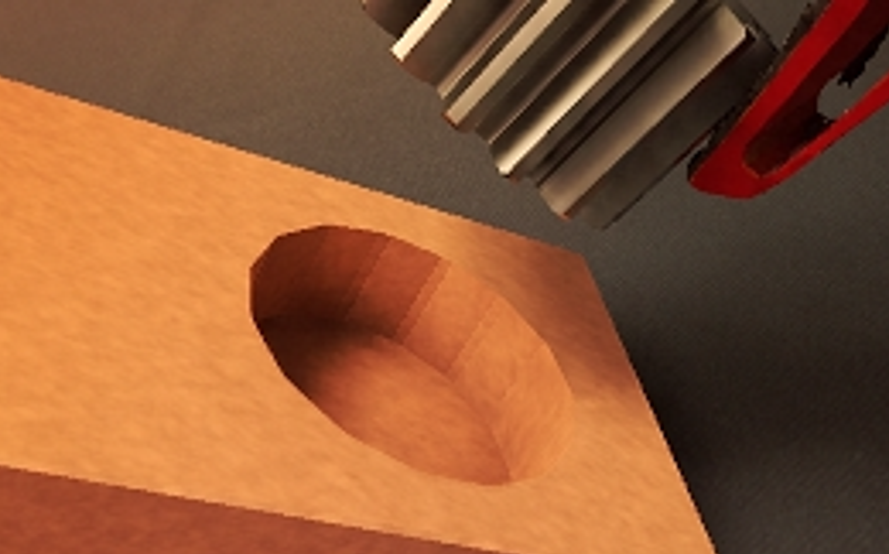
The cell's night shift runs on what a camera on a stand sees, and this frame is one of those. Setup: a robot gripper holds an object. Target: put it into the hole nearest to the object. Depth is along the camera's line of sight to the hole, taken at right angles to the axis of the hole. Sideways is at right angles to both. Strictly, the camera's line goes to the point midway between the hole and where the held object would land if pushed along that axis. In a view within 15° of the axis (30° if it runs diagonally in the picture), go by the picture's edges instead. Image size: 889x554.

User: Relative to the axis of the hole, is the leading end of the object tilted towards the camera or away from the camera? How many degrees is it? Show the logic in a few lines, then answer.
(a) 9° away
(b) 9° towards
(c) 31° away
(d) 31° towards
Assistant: If it were straight, the object would be seen about 69° from end-on
It's seen about 78° from end-on
Its rear end leans 78 - 69 = 9° away from the camera, so its leading end points towards the camera
So: b
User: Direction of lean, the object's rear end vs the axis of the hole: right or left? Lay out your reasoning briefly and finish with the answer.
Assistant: Leading end at (488, 97)
10 mm back along its center line: (550, 29)
If it were straight, that would be at (532, 19)
The difference has a component of 20.1 px right
At about 8.9 px/mm, that's 20.1 / 8.9 = 2.3 mm
Its rear end leans asin(2.3 / 10) = 13° that way, so its leading end points left
So: right
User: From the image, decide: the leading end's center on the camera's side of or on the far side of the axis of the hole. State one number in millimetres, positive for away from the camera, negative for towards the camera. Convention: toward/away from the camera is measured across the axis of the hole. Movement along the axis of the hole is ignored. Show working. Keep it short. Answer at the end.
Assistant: Leading end at (488, 97), hole at (418, 346)
Gap along the axis ≈ 21.7 mm
Pushed straight in, it lands at (405, 241)
Its miss has a component of 81.6 px away from the camera
Scale that way ≈ 4.17 px/mm
Offset = 81.6 / 4.17 = 19.6 mm
So: 19.6
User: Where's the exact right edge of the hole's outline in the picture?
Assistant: (573, 440)
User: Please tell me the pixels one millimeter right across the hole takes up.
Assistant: 8.4
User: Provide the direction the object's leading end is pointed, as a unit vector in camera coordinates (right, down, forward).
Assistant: [-0.63, 0.56, 0.54]
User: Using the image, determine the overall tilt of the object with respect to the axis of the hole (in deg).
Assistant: 16
